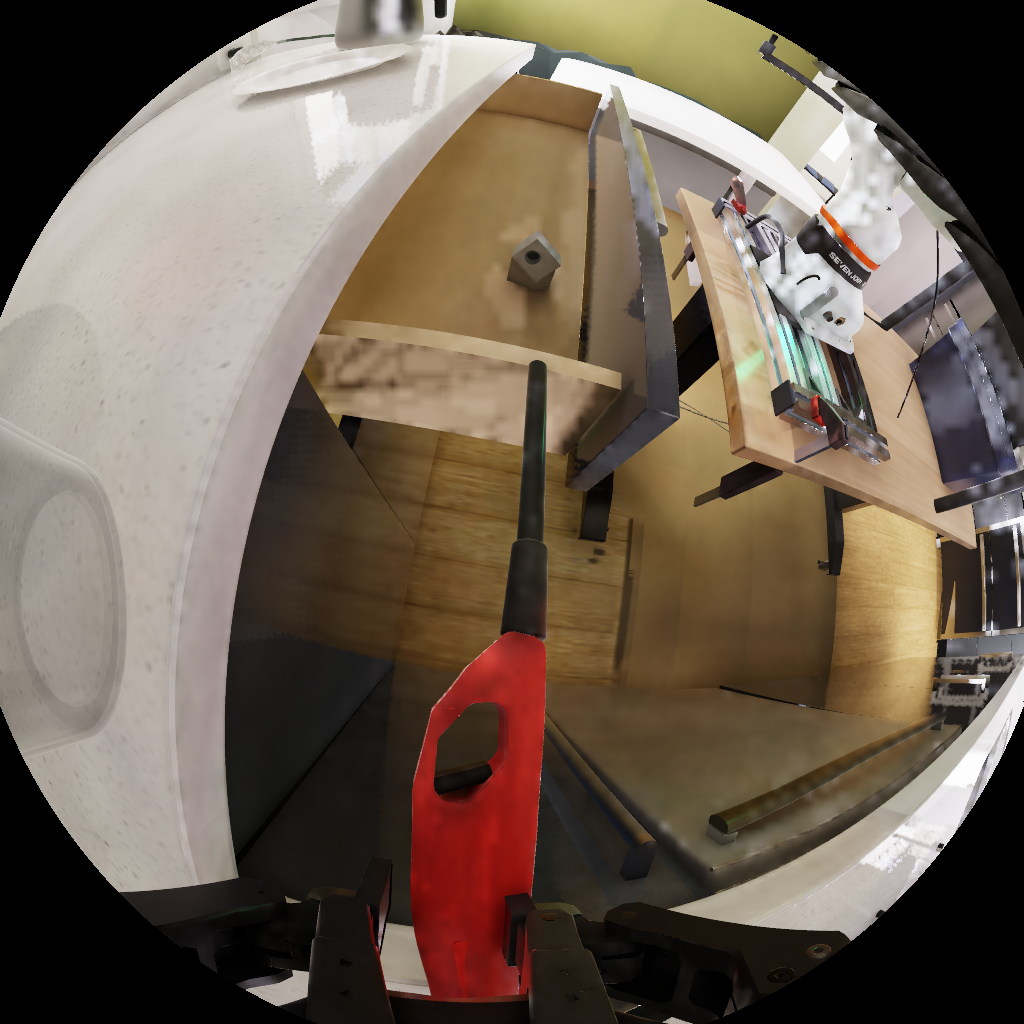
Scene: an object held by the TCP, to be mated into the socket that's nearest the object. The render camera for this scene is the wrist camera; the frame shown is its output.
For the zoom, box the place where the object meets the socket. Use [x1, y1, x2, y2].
[380, 210, 620, 450]
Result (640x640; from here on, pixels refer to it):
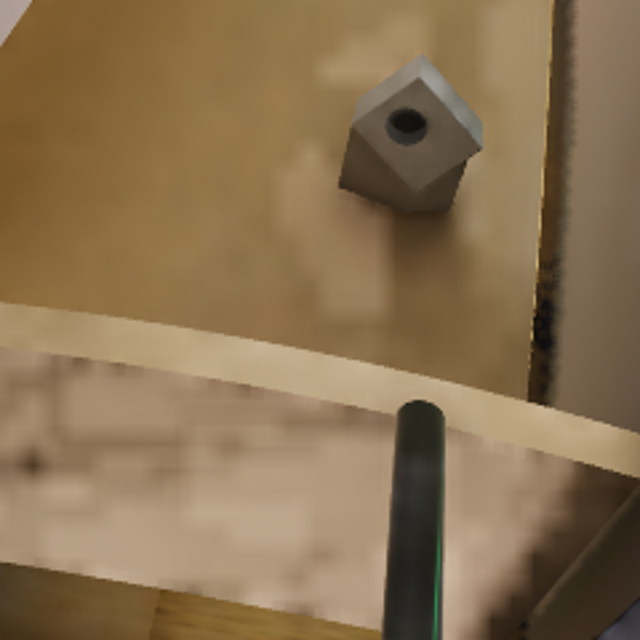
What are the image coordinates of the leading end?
(420, 418)
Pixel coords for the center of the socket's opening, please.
(406, 126)
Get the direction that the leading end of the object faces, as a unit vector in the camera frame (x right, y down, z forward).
[0.08, -0.86, 0.51]
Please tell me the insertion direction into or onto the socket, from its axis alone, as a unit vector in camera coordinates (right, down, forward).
[0.08, -0.85, 0.52]
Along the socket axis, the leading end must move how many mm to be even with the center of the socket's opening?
Unclear from this far: roughly 133 to 169 mm. A closer look would help.
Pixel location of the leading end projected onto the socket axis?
(371, 406)
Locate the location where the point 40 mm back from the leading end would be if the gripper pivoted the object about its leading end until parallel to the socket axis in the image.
(411, 557)
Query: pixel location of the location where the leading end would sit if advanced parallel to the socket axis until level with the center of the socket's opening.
(436, 135)
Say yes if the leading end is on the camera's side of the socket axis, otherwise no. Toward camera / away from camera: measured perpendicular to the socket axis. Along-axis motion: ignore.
No
